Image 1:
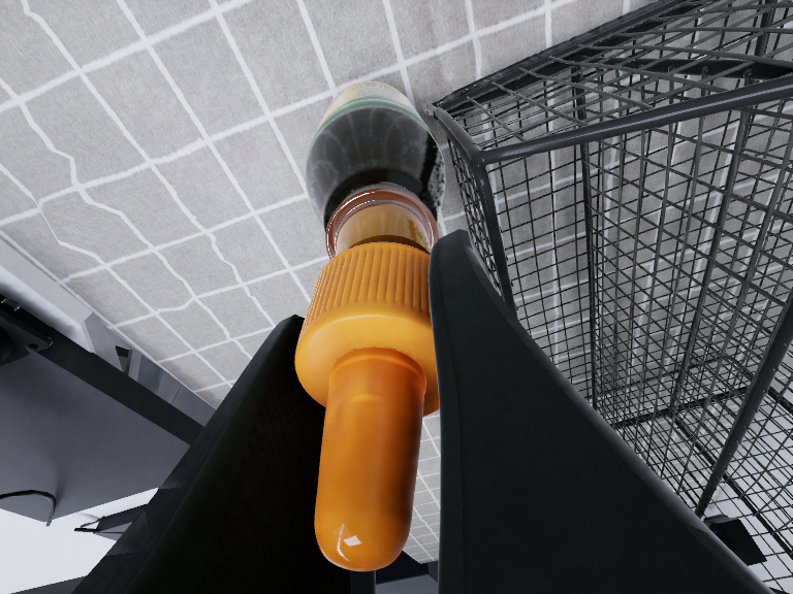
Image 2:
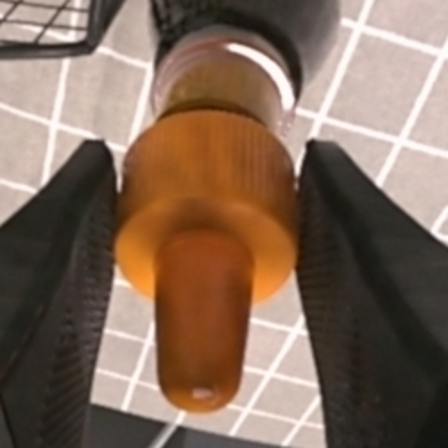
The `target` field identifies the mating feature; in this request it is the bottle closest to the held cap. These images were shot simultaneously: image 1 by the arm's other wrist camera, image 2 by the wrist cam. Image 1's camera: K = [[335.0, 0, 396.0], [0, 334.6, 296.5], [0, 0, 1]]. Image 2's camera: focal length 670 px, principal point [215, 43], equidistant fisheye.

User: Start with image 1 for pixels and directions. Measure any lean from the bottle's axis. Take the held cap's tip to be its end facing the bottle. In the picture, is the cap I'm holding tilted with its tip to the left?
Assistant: No
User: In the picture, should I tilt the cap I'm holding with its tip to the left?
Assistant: Yes
